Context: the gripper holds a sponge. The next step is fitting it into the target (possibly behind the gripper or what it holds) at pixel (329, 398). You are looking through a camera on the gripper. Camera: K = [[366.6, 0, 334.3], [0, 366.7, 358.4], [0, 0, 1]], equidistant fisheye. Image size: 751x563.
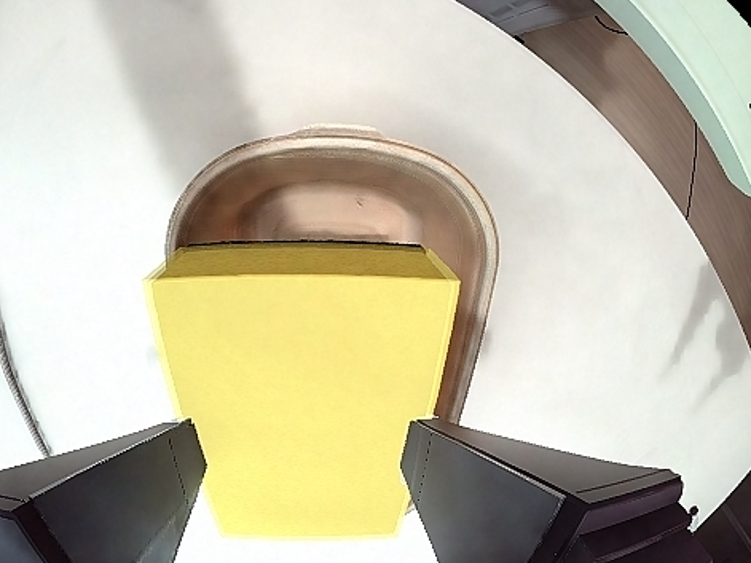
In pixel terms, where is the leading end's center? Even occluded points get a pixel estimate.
(307, 385)

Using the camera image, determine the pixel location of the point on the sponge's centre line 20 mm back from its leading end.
(306, 423)

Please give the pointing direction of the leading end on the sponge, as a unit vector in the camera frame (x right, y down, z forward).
[-0.04, -0.54, 0.84]

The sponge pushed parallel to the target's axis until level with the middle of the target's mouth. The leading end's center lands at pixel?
(308, 373)

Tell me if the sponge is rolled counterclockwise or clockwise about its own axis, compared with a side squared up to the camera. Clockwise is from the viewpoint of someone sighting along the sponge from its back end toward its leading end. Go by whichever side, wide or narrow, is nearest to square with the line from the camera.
Counterclockwise

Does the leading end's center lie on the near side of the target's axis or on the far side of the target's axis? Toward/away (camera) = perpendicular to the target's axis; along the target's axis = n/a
Near side

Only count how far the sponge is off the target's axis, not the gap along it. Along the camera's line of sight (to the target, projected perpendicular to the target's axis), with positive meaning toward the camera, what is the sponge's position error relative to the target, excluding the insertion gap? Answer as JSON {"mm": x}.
{"mm": 12}

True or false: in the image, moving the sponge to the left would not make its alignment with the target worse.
False

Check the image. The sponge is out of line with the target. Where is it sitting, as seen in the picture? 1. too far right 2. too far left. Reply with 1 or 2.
2

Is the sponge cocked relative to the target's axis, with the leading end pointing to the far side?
No
